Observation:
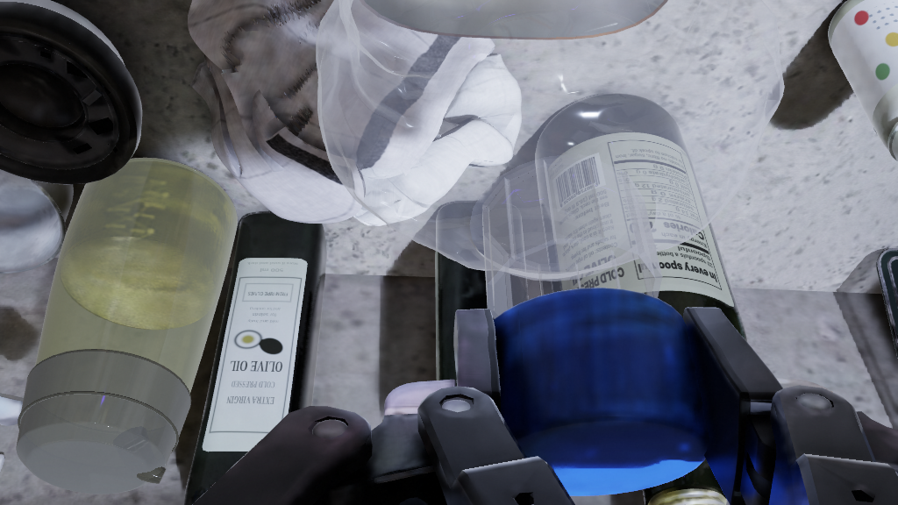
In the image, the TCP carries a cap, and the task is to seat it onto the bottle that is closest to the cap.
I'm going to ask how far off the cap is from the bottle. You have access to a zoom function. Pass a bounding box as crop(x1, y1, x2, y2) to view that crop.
crop(470, 115, 860, 505)
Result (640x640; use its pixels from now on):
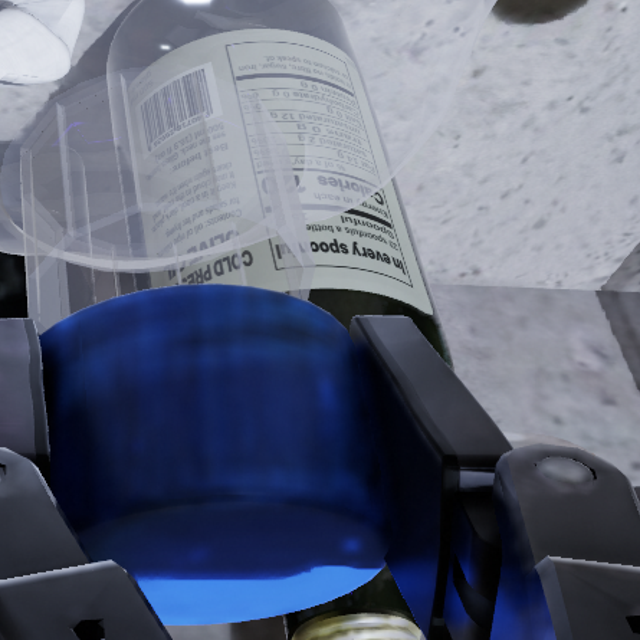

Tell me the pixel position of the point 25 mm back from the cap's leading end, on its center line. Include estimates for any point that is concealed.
(205, 559)

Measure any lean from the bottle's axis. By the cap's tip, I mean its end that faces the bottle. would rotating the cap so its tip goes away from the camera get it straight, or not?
yes

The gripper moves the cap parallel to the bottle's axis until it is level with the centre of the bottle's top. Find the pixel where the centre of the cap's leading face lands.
(176, 320)

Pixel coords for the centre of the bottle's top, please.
(169, 295)

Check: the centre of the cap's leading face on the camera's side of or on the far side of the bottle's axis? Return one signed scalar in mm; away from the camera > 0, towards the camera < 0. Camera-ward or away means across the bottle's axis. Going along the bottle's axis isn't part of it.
5.4

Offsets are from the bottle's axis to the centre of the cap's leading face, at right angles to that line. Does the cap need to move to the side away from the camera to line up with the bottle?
No

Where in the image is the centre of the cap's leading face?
(183, 367)

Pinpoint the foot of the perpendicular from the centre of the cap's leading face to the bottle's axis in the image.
(175, 342)

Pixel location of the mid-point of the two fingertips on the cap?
(183, 391)

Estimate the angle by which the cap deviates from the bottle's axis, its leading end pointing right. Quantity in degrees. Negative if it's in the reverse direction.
2

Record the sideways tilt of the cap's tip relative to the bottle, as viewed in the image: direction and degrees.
Right, 2°
